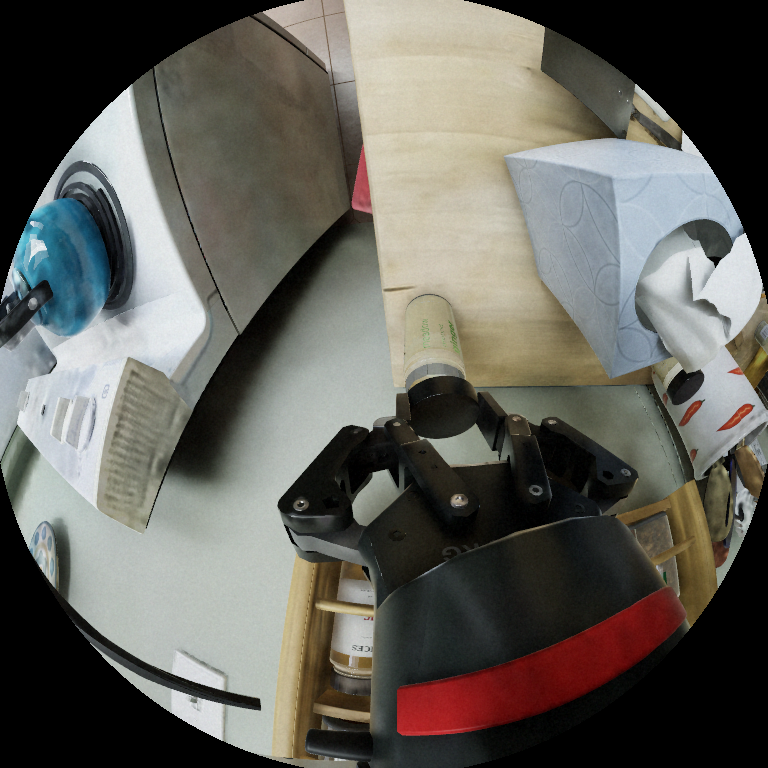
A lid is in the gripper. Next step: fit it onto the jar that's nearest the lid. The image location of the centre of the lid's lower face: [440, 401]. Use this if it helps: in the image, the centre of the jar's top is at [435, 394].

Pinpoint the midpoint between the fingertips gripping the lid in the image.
[441, 405]

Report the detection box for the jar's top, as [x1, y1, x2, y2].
[405, 372, 466, 412]

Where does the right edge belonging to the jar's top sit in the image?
[466, 391]

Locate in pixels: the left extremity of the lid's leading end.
[403, 406]

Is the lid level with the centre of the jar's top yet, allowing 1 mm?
No

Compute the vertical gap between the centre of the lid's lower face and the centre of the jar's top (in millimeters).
10 mm

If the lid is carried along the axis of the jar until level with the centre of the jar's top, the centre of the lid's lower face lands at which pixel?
[439, 390]

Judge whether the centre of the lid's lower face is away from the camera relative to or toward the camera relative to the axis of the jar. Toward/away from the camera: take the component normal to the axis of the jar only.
Toward

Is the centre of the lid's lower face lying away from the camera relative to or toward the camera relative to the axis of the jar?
Toward

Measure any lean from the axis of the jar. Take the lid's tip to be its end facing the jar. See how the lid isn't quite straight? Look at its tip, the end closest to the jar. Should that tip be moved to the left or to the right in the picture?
Right

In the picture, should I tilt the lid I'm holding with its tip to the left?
No

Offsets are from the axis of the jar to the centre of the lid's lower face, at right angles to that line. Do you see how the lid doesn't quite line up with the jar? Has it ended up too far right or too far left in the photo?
It's ended up too far right.

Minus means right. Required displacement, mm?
3 mm
